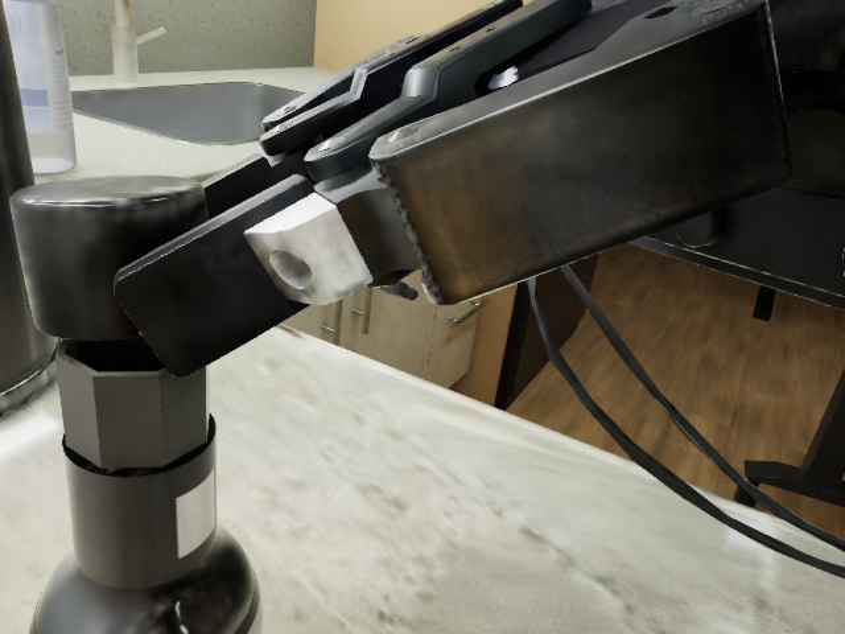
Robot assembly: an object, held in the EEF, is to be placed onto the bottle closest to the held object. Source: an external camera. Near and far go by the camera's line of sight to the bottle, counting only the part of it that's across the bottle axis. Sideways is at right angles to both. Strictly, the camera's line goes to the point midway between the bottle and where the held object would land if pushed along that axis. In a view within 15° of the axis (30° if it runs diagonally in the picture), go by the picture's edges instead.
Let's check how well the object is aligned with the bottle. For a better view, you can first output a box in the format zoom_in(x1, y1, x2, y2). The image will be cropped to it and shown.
zoom_in(0, 140, 320, 460)
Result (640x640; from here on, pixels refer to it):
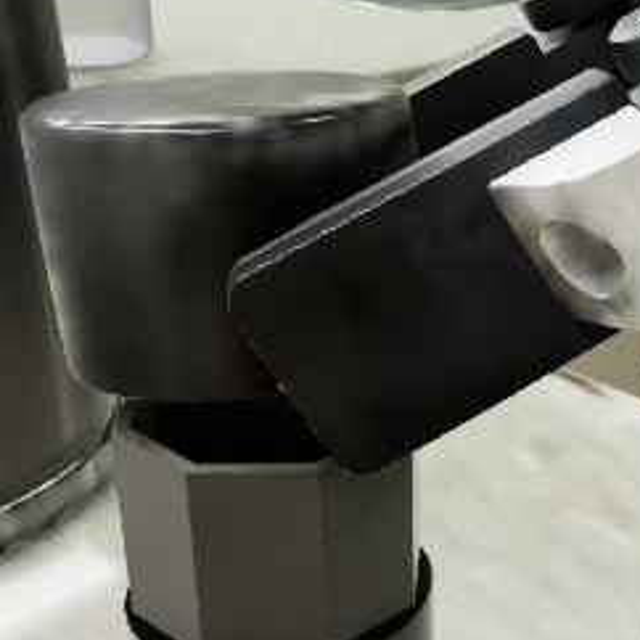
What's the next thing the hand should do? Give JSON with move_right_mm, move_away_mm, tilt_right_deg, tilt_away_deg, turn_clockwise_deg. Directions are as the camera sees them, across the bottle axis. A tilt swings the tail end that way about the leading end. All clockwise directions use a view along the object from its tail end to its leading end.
{"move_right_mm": 0.6, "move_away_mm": -3.6, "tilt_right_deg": 4, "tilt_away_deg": -7, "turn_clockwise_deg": 0}
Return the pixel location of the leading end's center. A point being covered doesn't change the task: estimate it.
(263, 341)
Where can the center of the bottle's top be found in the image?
(273, 402)
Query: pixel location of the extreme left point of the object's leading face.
(68, 364)
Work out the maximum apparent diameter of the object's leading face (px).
373
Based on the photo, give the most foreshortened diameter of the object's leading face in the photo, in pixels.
105
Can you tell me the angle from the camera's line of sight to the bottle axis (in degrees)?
62
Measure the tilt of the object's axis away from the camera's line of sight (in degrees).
72
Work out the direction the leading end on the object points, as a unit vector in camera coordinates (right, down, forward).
[0.00, 0.94, 0.34]
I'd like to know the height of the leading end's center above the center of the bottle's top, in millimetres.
4.9
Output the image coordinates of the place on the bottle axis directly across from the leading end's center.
(270, 357)
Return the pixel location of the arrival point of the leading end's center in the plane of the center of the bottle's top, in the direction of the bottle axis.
(266, 385)
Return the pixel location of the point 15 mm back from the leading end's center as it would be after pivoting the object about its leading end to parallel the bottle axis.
(253, 197)
